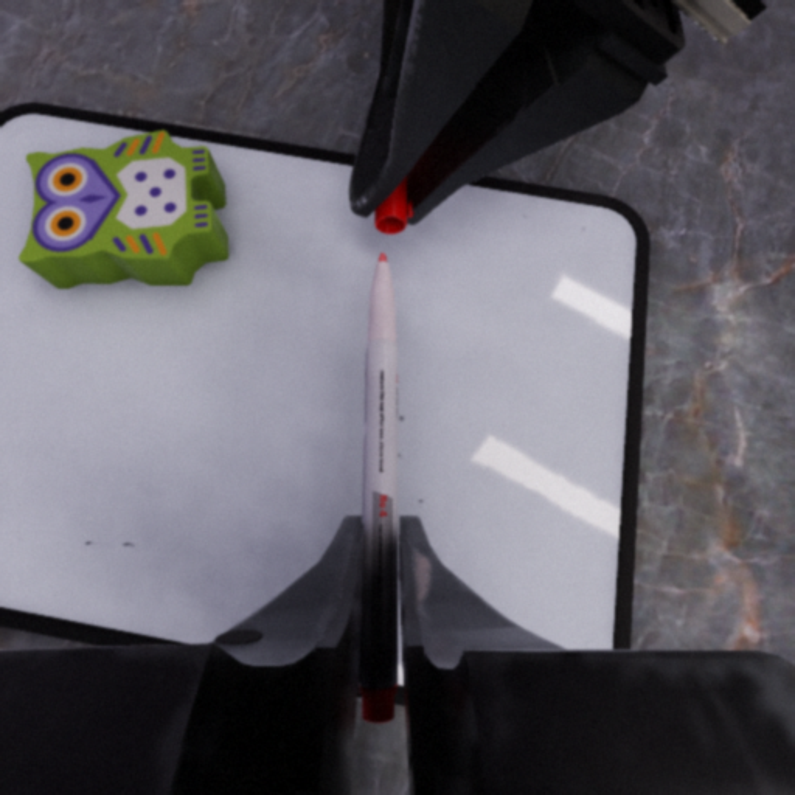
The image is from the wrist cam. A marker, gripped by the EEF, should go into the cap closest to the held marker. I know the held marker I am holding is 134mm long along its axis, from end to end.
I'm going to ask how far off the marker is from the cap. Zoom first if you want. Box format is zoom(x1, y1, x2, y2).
zoom(300, 190, 470, 360)
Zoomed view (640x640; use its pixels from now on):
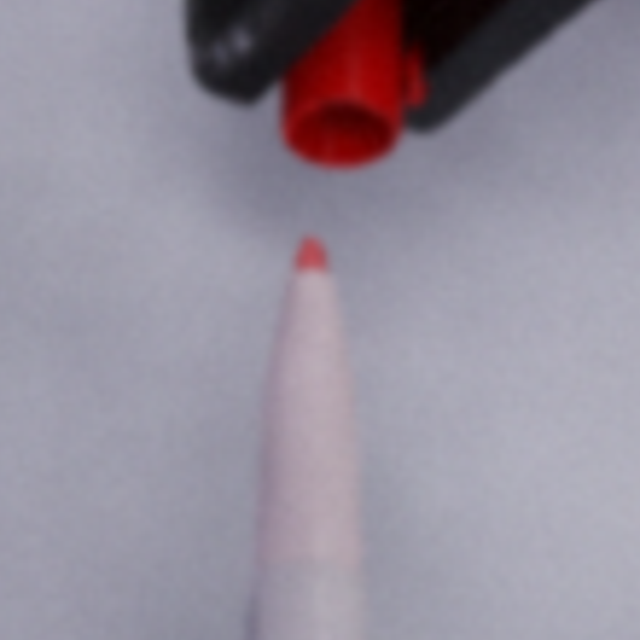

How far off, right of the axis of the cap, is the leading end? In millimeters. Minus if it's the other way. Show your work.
Leading end at [311, 240], cap at [341, 134]
Gap along the axis ≈ 8.2 mm
Pushed straight in, it lands at [311, 157]
Its miss has a component of 30.0 px left
Scale that way ≈ 11.35 px/mm
Offset = 30.0 / 11.35 = 2.6 mm
Final answer: -2.6

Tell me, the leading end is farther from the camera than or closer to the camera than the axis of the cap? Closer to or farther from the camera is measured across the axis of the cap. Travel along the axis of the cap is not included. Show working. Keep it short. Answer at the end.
Leading end at [311, 240], cap at [341, 134]
Gap along the axis ≈ 8.2 mm
Pushed straight in, it lands at [311, 157]
Its miss has a component of 23.5 px farther from the camera
Scale that way ≈ 6.61 px/mm
Offset = 23.5 / 6.61 = 3.6 mm
Final answer: farther

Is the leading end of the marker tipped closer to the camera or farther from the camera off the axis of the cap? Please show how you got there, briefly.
Leading end at [311, 240]
30 mm back along its center line: [308, 554]
If it were straight, that would be at [311, 560]
The difference has a component of 5.6 px closer to the camera
At about 4.35 px/mm, that's 5.6 / 4.35 = 1.3 mm
Its tail end leans asin(1.3 / 30) = 2° that way, so its leading end points farther from the camera
Final answer: farther

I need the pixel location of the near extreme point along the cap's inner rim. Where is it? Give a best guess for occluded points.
[341, 103]

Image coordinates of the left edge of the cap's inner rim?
[290, 134]

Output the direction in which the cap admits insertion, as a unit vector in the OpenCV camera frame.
[-0.01, -0.97, 0.25]
